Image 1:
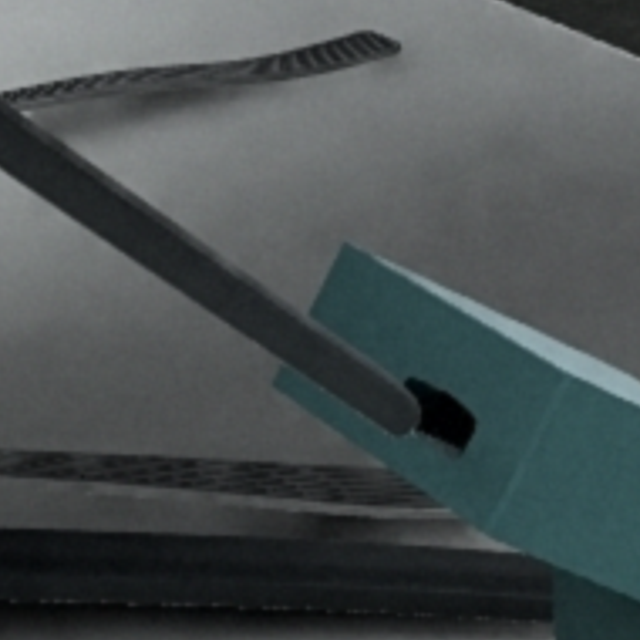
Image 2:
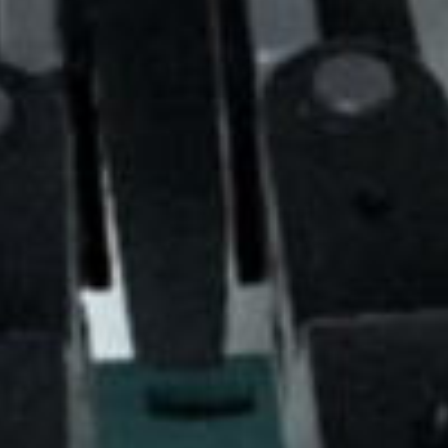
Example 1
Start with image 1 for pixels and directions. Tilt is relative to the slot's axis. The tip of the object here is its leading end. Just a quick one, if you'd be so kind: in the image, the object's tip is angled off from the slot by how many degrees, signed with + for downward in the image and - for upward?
+9.2°
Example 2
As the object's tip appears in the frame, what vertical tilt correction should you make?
Tip tilted up
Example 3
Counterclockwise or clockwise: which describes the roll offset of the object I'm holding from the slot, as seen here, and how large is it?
Clockwise, 5.2°.
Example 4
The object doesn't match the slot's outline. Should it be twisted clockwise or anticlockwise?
anticlockwise
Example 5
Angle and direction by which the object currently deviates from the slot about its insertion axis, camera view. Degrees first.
5.2° clockwise
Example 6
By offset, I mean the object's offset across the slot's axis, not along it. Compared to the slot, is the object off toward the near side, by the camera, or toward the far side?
Toward the near side, 1.8 mm.
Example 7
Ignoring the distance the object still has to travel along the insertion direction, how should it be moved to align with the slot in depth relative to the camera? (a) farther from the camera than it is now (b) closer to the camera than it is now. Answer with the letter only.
a
